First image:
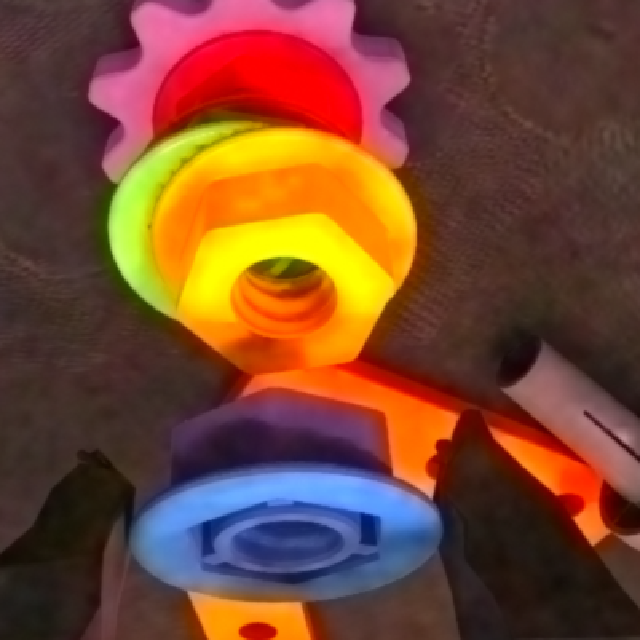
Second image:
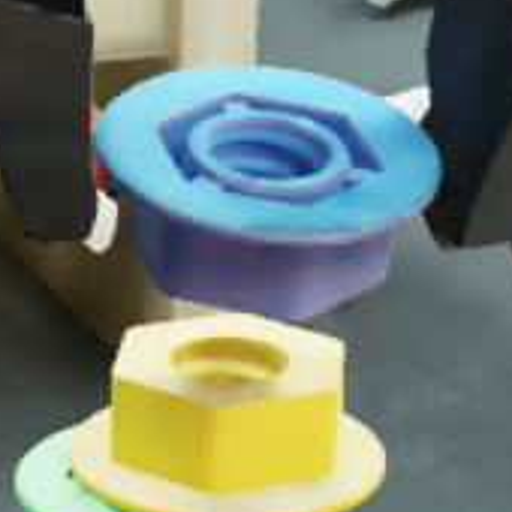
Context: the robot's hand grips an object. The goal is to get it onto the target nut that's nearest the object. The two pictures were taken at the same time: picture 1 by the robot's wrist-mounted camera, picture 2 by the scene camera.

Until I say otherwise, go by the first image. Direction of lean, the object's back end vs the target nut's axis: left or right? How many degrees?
right, 2°
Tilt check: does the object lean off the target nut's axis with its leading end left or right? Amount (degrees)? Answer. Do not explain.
left, 2°
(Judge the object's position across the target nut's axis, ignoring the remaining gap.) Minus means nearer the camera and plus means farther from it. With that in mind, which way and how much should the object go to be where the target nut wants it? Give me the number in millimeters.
-10 mm
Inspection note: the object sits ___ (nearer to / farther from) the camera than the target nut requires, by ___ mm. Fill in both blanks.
Farther from, 10 mm
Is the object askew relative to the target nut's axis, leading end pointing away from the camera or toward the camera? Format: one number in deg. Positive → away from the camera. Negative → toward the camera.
-11
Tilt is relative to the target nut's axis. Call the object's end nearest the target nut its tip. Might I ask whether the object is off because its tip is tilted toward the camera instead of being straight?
Yes
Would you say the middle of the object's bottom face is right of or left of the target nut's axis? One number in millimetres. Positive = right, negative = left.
0
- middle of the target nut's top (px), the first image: x=283, y=299
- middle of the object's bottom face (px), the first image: x=282, y=449
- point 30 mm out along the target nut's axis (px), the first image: x=284, y=498
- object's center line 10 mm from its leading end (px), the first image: x=285, y=527
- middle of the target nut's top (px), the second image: x=229, y=356
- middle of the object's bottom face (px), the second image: x=254, y=252
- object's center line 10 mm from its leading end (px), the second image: x=266, y=167
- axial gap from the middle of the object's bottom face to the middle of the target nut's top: 15 mm
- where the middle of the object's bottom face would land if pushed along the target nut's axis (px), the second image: x=249, y=391
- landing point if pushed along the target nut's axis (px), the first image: x=282, y=357
